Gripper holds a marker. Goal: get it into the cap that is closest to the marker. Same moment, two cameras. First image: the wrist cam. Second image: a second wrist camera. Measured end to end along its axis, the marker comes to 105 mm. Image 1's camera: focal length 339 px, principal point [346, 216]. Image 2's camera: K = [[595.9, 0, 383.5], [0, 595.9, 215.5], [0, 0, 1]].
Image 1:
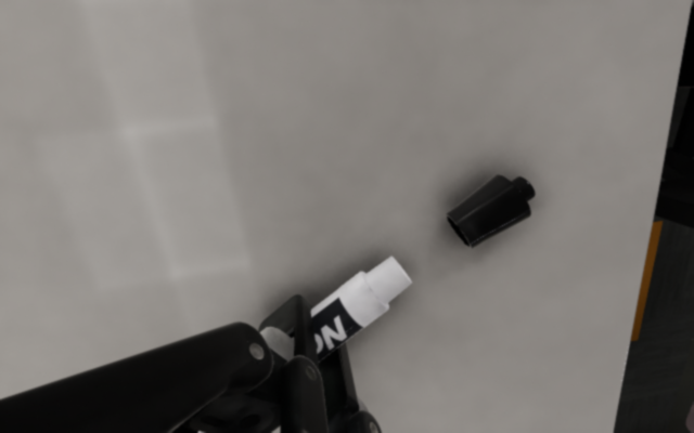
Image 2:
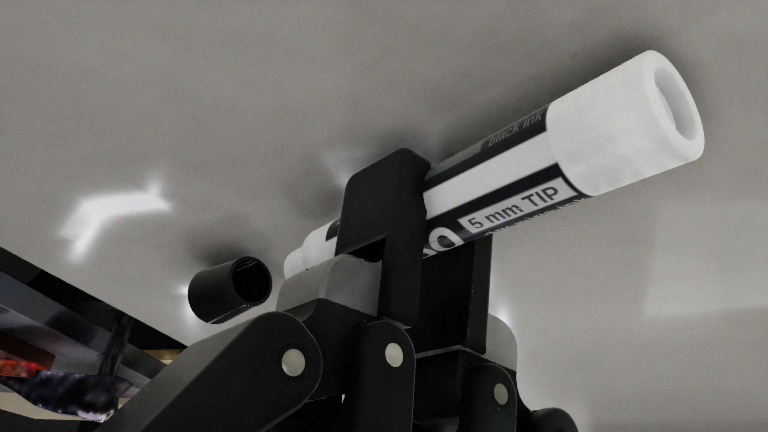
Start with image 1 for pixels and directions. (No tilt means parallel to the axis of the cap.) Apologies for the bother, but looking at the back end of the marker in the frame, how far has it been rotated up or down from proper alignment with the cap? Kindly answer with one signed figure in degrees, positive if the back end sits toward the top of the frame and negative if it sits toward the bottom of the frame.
-3.6°
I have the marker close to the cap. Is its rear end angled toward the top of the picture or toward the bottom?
Bottom
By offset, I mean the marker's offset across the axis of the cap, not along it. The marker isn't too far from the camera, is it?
No, it isn't.
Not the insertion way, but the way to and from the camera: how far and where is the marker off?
2.9 mm too close to the camera
